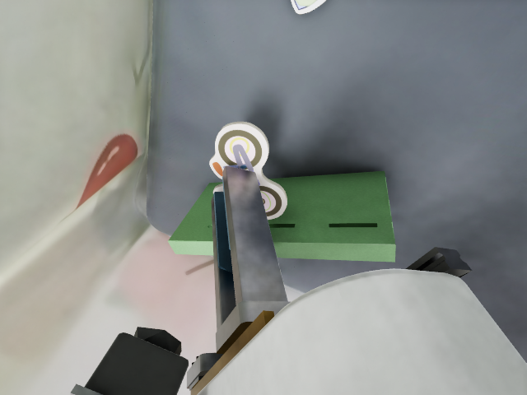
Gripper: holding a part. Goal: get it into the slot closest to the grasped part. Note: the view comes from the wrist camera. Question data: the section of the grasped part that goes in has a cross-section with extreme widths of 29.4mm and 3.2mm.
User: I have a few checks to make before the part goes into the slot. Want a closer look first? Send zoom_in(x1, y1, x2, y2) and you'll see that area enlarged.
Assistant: zoom_in(180, 90, 340, 250)
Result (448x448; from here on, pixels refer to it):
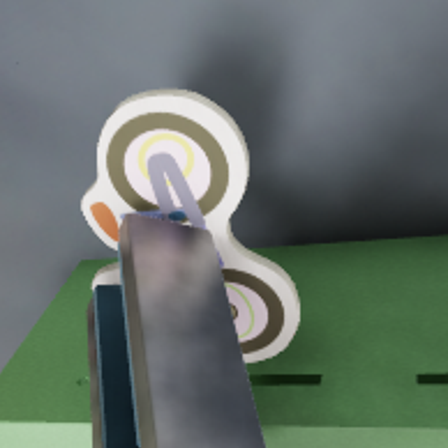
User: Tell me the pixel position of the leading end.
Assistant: (250, 358)
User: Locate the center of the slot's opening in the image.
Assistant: (263, 379)
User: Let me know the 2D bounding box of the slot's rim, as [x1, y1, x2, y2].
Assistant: [206, 374, 322, 385]
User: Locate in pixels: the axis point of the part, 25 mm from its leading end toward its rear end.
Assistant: (223, 277)
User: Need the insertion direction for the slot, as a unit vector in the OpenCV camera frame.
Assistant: [0.24, 0.80, 0.56]
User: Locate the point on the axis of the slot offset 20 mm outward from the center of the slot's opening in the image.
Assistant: (245, 318)
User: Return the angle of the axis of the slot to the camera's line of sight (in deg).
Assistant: 50.0°
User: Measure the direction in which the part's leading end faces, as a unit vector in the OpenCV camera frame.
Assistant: [0.26, 0.79, 0.56]
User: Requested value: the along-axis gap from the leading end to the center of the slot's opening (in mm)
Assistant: 10 mm
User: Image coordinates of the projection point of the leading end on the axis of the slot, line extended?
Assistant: (254, 349)
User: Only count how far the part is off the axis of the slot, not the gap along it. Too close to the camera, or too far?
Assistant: Too close.
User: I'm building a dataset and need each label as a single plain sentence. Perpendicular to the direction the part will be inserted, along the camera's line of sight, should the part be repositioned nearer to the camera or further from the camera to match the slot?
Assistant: It should be repositioned further from the camera.
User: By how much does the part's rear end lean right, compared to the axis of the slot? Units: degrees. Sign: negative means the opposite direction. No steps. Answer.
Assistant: -1.2
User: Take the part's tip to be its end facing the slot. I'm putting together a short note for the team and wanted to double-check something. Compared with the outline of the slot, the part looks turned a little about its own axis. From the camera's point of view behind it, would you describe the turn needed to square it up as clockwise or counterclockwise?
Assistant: Clockwise
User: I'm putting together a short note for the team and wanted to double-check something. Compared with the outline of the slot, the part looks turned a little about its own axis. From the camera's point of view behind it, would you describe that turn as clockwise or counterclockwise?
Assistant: Counterclockwise
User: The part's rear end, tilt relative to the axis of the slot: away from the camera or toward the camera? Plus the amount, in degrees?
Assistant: Toward, 0.4°
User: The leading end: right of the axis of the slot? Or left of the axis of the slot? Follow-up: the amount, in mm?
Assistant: Left, 2 mm
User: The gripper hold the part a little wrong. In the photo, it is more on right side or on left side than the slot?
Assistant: Left side
